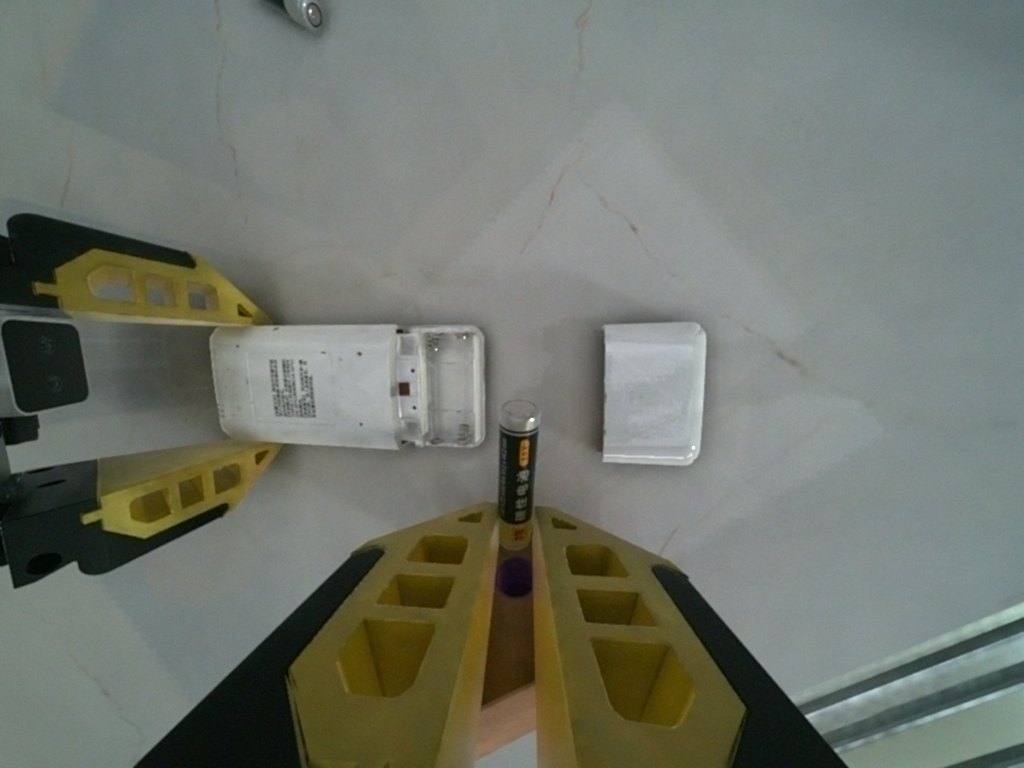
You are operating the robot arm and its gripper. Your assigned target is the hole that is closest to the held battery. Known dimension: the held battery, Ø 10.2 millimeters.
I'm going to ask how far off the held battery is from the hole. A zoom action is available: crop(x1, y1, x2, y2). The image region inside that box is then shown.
crop(390, 400, 640, 650)
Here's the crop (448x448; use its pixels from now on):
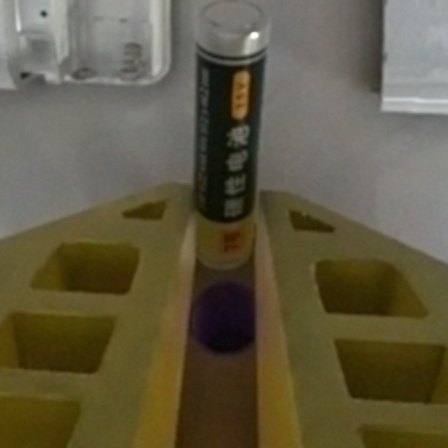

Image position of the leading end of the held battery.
(222, 249)

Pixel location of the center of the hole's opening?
(226, 316)

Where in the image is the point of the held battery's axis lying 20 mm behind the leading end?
(226, 155)

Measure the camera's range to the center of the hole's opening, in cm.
11.5 cm

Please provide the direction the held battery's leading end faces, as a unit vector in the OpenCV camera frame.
[-0.03, 0.92, 0.40]

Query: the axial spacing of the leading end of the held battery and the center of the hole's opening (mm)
16 mm

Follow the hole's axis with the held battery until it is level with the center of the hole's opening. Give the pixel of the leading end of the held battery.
(228, 306)

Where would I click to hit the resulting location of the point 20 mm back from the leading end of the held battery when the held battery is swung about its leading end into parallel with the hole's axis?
(211, 163)

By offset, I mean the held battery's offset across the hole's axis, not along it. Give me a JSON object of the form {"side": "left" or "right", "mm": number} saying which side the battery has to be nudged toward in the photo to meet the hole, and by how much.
{"side": "left", "mm": 1}

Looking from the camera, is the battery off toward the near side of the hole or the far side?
Far side

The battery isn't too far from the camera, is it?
Yes, it is.

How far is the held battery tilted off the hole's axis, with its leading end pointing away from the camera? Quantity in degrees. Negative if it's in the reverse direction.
-4

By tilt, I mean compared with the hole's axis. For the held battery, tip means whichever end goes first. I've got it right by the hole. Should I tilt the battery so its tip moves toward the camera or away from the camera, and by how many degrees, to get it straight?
Tip away from the camera, 4°

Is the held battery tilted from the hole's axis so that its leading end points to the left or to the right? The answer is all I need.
left
